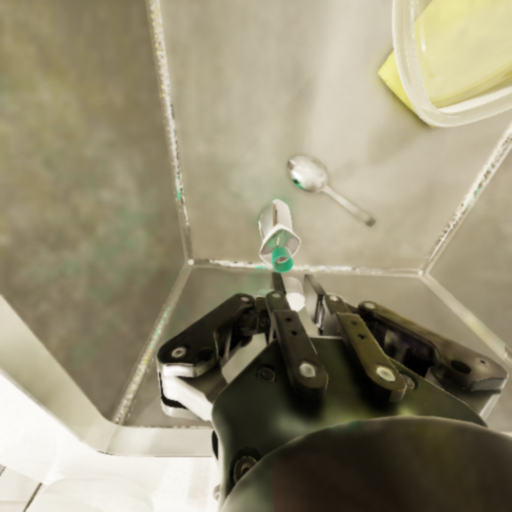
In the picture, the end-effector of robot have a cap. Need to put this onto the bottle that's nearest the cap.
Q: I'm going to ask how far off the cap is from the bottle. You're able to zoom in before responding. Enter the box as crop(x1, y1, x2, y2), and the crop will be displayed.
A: crop(230, 220, 330, 320)
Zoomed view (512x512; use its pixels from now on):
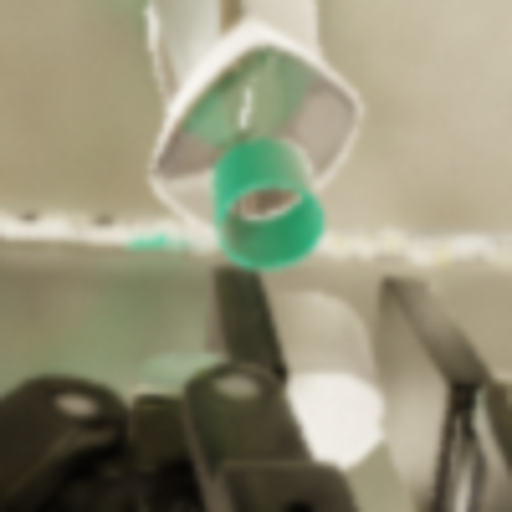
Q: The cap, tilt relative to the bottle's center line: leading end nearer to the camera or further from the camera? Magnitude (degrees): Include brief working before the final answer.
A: If it were straight, the cap would be seen about 43° from end-on
It's seen about 44° from end-on
Its back end leans 44 - 43 = 1° further from the camera, so its leading end points nearer to the camera
Answer: nearer, 1°
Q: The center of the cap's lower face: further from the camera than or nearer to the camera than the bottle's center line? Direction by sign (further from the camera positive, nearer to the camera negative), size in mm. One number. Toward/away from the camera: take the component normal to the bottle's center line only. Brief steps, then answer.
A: Leading end at [294, 345], bottle at [269, 227]
Gap along the axis ≈ 29.5 mm
Pushed straight on, it lands at [273, 239]
Its miss has a component of 13.4 px further from the camera
Scale that way ≈ 4.24 px/mm
Offset = 13.4 / 4.24 = 3.2 mm
Answer: 3.2
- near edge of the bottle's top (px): [261, 183]
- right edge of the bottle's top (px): [323, 216]
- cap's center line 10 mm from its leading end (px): [304, 388]
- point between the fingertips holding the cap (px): [308, 339]
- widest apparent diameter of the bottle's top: 108 px
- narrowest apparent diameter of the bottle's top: 86 px
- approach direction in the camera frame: [-0.01, -0.56, 0.83]
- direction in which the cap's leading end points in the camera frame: [-0.03, -0.56, 0.83]
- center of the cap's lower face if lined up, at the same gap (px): [290, 332]
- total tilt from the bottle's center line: 2°
